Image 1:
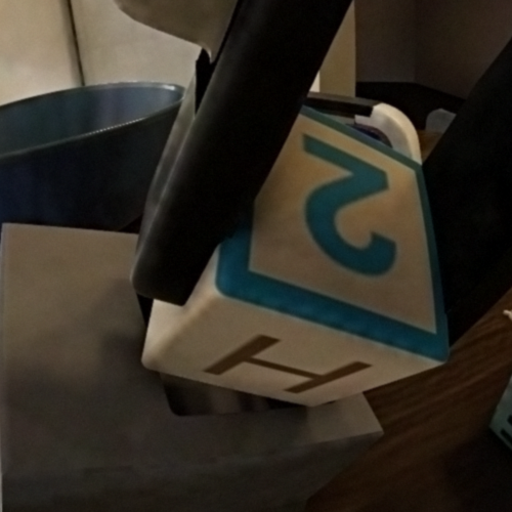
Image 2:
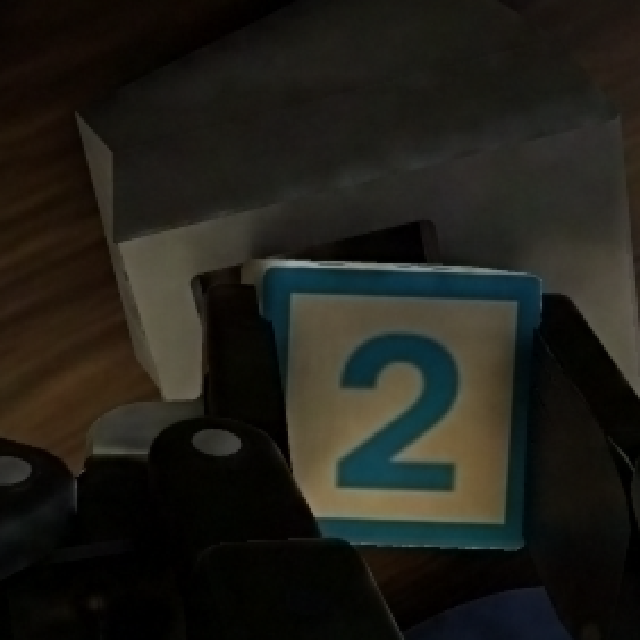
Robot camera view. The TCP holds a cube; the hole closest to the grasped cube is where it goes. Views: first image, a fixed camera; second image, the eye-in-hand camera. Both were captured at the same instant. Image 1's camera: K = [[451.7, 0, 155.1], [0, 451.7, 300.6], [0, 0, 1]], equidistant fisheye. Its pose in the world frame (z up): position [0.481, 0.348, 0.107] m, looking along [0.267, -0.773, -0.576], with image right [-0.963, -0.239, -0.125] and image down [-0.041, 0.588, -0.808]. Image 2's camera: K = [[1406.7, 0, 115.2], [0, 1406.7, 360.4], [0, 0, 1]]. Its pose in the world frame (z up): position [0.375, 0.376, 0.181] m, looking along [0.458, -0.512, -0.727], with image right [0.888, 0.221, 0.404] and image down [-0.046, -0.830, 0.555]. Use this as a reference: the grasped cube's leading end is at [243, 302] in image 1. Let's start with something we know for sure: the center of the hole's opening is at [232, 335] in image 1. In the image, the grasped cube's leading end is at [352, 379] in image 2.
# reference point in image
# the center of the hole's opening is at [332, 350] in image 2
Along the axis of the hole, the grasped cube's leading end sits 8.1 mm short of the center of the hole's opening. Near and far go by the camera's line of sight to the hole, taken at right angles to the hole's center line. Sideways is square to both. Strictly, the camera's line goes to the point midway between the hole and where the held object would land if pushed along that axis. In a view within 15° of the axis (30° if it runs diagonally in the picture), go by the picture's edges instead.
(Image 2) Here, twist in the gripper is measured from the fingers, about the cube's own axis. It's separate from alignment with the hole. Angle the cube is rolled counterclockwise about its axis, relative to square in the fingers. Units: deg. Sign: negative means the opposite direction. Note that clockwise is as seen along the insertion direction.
0.4
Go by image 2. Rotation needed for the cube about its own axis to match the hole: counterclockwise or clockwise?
counterclockwise
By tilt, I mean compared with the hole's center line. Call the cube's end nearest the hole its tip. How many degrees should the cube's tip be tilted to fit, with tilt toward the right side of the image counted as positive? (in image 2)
6.8°
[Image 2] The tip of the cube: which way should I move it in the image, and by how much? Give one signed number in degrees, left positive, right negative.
-6.8°
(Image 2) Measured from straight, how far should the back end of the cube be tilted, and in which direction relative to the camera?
25.2°, away from the camera
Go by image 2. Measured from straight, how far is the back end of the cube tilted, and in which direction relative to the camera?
25.2°, toward the camera
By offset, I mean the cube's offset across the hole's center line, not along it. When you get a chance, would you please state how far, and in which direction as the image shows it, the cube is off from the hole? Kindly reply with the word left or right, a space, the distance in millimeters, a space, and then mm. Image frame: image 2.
right 1.6 mm
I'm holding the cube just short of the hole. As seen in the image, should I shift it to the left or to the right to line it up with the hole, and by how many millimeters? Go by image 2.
To the left, 1.6 mm
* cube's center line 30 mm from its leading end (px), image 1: [350, 210]
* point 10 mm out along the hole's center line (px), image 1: [255, 294]
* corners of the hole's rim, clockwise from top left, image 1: [129, 270], [270, 281], [338, 402], [172, 416]
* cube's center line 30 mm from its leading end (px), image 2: [396, 409]
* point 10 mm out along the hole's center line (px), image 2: [343, 390]
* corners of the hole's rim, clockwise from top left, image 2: [187, 276], [433, 216], [468, 419], [241, 470]
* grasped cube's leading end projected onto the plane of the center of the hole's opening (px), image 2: [344, 347]
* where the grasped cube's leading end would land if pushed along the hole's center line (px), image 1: [225, 335]
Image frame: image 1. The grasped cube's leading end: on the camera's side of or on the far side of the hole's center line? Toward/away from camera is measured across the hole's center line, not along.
camera's side
